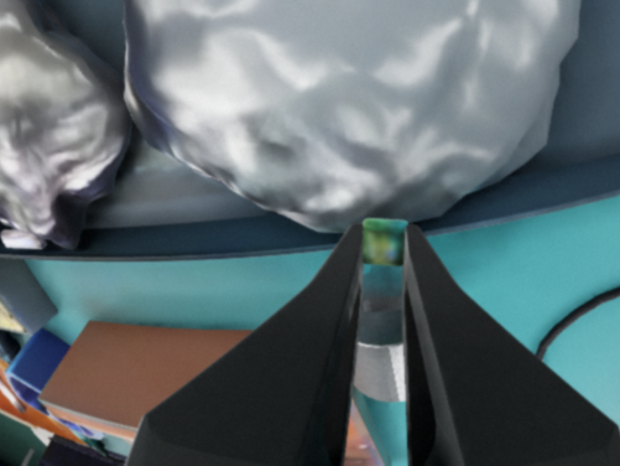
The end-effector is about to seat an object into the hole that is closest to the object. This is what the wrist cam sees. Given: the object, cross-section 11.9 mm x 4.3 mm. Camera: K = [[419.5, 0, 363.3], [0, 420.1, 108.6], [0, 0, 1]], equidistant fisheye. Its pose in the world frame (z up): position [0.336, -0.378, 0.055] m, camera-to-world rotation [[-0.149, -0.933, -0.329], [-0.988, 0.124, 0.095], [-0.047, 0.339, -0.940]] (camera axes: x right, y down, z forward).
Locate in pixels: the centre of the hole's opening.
(385,304)
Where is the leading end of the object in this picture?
(382,262)
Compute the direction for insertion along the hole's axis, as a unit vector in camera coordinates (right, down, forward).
[0.15, 0.93, 0.33]
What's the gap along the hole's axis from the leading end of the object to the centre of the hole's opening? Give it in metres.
0.0204 m
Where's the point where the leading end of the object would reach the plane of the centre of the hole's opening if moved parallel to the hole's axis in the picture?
(391,312)
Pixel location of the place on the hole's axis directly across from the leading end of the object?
(376,254)
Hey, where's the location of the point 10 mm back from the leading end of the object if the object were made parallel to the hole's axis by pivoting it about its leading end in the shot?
(377,233)
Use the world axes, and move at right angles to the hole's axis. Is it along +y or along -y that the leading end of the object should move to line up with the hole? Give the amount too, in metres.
0.0018 m +y
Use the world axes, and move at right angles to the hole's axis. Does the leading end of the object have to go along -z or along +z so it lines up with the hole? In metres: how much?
0.0039 m -z
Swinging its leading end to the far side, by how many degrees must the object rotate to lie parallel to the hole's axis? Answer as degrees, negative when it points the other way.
-2
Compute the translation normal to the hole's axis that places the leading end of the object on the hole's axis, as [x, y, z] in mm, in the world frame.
[0.0, 1.8, -3.9]
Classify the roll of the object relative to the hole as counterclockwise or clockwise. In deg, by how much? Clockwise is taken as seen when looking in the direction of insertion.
1 degree clockwise
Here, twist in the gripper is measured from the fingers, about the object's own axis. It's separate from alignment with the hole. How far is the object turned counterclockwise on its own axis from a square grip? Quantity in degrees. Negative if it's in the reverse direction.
-1
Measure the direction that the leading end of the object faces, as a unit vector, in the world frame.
[-0.98, 0.19, 0.00]
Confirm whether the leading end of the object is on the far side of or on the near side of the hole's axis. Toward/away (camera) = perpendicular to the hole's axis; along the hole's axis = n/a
Near side
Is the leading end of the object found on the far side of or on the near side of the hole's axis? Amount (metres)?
0.0041 m to the near side
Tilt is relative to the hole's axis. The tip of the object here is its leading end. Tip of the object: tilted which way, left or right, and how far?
11° to the left
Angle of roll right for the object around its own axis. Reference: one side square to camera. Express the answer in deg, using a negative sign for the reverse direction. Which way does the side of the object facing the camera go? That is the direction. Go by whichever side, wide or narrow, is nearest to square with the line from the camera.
2
